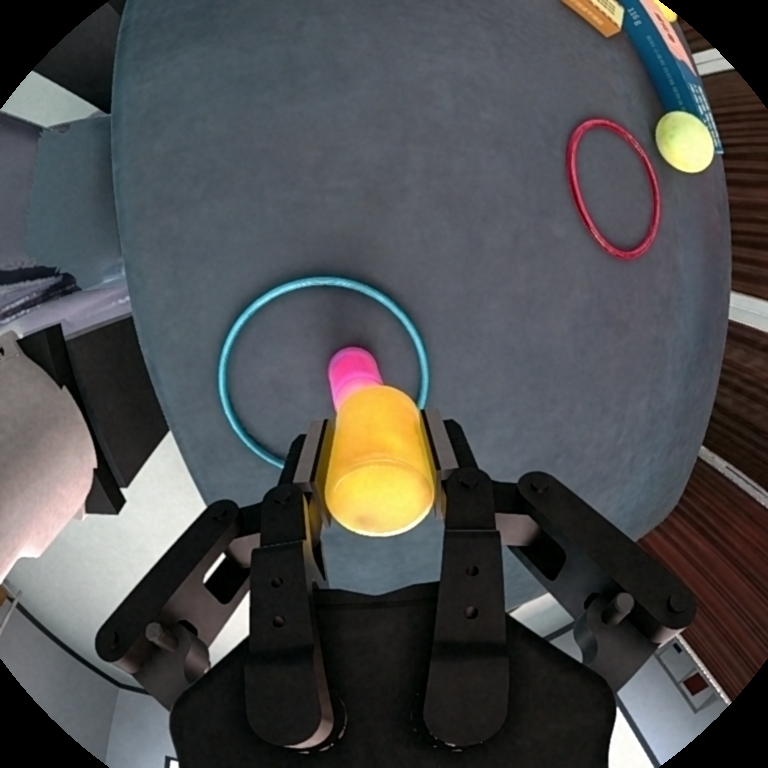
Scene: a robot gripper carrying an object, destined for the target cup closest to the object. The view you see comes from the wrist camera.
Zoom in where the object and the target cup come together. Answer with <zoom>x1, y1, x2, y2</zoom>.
<zoom>270, 350, 460, 540</zoom>
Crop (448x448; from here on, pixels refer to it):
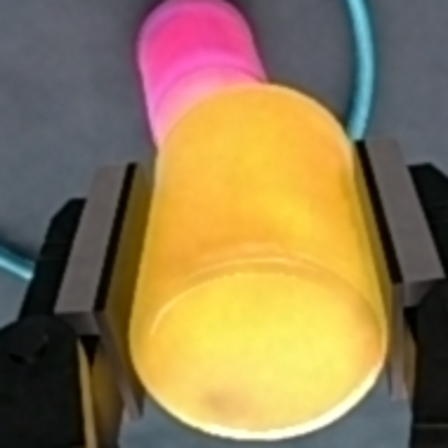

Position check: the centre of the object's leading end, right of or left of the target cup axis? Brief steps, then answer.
Leading end at (255, 176), target cup at (216, 126)
Gap along the axis ≈ 28.4 mm
Pushed straight on, it lands at (234, 116)
Its miss has a component of 19.8 px right
Scale that way ≈ 4.53 px/mm
Offset = 19.8 / 4.53 = 4.4 mm
So: right

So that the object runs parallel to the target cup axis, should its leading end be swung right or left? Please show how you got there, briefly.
Leading end at (255, 176)
50 mm back along its center line: (258, 353)
If it were straight, that would be at (316, 348)
The difference has a component of 56.4 px left
At about 7.61 px/mm, that's 56.4 / 7.61 = 7.4 mm
Its back end leans asin(7.4 / 50) = 9° that way, so its leading end points right
So: left

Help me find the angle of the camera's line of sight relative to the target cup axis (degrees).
25 deg

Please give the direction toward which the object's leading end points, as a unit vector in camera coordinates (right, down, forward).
[-0.02, -0.36, 0.93]

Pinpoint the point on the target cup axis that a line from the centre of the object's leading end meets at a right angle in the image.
(234, 187)

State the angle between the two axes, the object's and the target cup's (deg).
9 deg
